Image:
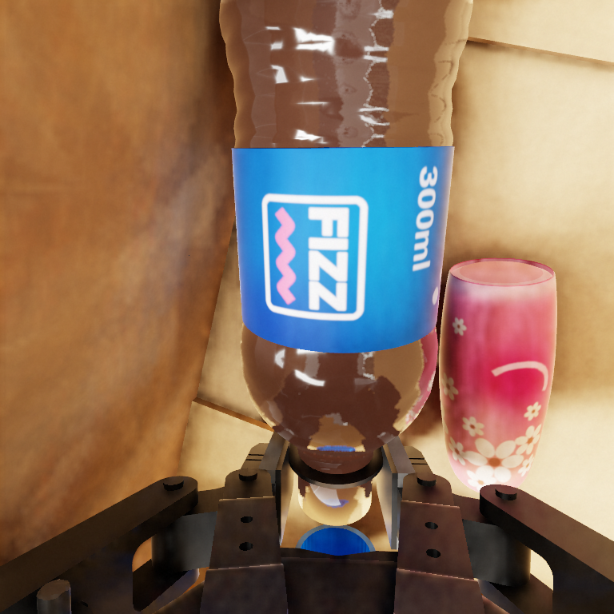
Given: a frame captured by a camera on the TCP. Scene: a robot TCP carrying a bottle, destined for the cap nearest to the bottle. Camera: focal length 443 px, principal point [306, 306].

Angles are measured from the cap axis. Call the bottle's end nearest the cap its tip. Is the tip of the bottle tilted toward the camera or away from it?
away

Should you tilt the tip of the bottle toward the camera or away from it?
toward

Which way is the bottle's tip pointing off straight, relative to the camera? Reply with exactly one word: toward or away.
away

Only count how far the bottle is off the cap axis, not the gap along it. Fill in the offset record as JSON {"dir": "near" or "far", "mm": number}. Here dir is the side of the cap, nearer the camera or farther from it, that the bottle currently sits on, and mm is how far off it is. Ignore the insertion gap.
{"dir": "far", "mm": 2.4}

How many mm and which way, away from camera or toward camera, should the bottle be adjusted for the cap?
2.4 mm toward the camera.
